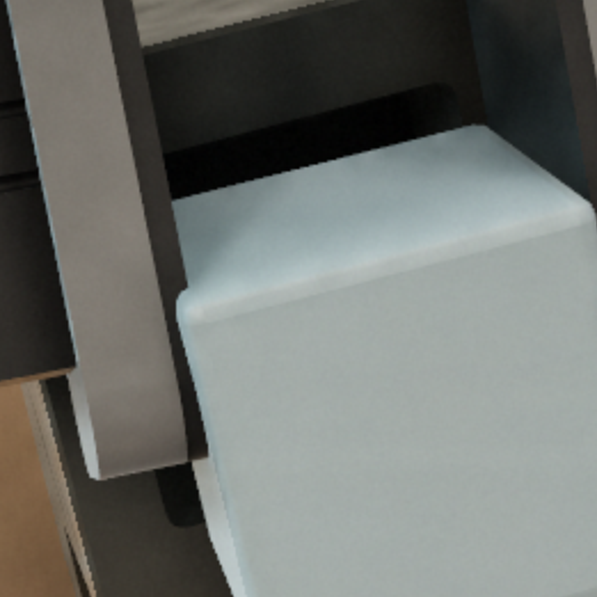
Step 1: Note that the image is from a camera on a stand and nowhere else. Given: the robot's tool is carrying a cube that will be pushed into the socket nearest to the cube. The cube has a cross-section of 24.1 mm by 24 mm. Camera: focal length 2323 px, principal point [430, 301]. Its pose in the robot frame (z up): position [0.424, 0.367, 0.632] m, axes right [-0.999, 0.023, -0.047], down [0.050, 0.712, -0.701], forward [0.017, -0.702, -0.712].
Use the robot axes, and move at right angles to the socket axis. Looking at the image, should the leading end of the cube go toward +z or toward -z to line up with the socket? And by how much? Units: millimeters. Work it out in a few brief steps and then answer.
Move to the right ≈ -0.6 mm, along [-0.96, -0.22, -0.18]
Move toward the bottom of the picture ≈ 0.3 mm, along [0.05, 0.48, -0.87]
z: -0.6 × -0.18 + 0.3 × -0.87 = -0.2 mm
So: -z, 0.2 mm

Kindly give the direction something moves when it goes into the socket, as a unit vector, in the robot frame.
[0.28, -0.85, -0.45]

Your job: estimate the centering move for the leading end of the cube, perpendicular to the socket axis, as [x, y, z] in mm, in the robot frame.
[0.6, 0.3, -0.2]

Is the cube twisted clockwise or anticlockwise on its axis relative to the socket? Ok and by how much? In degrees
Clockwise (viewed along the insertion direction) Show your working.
Across its leading end, its midline runs from [170, 382] to [520, 289]
Matched to the socket, that would run from [170, 382] to [519, 288]
So it's rolled about 0°
So: 0°

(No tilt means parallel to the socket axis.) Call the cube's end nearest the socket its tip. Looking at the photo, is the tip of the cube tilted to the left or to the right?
To the right.

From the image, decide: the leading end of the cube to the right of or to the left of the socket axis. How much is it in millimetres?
right, 0.6 mm

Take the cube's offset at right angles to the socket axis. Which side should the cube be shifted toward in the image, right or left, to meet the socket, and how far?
Left, 0.6 mm

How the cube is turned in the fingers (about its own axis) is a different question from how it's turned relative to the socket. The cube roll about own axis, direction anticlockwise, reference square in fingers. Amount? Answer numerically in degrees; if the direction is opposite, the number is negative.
5

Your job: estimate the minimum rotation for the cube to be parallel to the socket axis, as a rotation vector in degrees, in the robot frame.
[-1, -2, 2]

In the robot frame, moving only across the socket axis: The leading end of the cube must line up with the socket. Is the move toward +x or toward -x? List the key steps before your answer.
Move to the right ≈ -0.6 mm, along [-0.96, -0.22, -0.18]
Move toward the bottom of the picture ≈ 0.3 mm, along [0.05, 0.48, -0.87]
x: -0.6 × -0.96 + 0.3 × 0.05 = 0.6 mm
So: +x

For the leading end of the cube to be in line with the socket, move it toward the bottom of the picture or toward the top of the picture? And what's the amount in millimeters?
down, 0.3 mm

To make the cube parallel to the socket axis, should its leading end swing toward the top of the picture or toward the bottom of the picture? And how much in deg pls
up, 1°

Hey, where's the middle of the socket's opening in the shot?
[310, 307]

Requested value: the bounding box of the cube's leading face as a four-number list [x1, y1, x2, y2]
[127, 116, 551, 548]

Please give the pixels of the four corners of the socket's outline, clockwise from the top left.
[79, 176], [453, 77], [521, 427], [170, 532]

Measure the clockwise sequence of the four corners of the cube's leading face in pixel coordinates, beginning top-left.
[127, 207], [486, 116], [551, 454], [211, 548]

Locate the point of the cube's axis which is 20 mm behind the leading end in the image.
[416, 430]

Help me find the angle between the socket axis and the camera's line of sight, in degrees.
21°

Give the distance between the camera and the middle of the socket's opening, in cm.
16.0 cm

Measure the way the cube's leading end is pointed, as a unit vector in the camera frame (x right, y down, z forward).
[-0.23, -0.26, 0.94]

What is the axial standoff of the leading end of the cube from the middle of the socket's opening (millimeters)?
8.0 mm

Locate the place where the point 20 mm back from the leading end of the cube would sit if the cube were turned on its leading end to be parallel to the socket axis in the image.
[433, 433]

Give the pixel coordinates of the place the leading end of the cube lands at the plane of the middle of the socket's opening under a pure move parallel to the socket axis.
[319, 302]

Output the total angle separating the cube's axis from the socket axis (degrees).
3°
